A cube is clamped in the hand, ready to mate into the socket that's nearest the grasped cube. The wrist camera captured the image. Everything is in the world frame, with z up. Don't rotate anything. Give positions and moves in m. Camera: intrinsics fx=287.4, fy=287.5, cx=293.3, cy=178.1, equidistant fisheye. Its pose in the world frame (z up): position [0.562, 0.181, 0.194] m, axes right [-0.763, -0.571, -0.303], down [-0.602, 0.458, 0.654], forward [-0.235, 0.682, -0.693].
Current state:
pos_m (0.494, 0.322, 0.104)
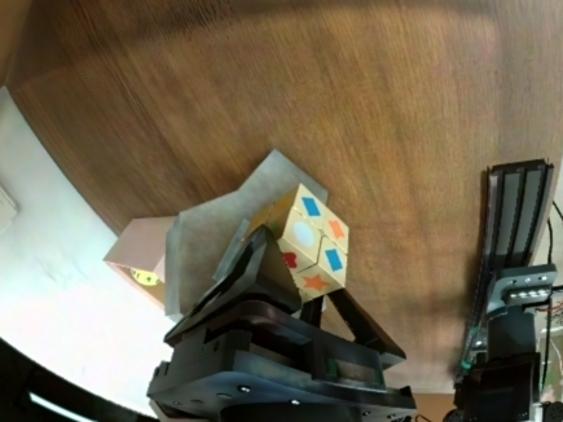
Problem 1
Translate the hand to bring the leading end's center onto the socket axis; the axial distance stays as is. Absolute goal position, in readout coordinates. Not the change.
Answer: (0.496, 0.322, 0.106)
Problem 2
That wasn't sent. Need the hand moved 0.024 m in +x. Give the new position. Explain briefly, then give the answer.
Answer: Now at (0.494, 0.322, 0.104)
Move by (0.024, 0.000, 0.000)
x: 0.494 + 0.024 = 0.518
y: 0.322 + 0.000 = 0.322
z: 0.104 + 0.000 = 0.104
=> (0.518, 0.322, 0.104)
